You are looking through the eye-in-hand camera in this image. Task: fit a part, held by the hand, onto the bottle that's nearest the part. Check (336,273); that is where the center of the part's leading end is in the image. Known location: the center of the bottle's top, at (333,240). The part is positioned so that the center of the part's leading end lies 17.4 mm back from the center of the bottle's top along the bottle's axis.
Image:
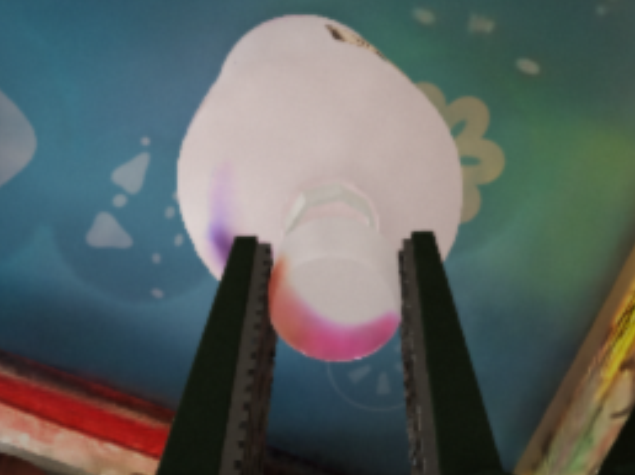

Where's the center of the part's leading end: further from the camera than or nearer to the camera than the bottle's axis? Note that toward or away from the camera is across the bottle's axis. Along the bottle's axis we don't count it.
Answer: further
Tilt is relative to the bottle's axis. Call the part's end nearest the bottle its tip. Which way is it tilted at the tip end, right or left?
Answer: right
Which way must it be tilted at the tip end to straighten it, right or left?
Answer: left
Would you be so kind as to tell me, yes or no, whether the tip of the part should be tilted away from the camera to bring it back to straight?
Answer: Yes
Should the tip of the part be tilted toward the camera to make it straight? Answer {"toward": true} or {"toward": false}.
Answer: {"toward": false}
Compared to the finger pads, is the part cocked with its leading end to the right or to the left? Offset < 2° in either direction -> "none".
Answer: none
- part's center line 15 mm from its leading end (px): (335,307)
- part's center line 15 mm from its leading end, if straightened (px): (342,297)
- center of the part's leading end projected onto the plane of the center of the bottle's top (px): (331,249)
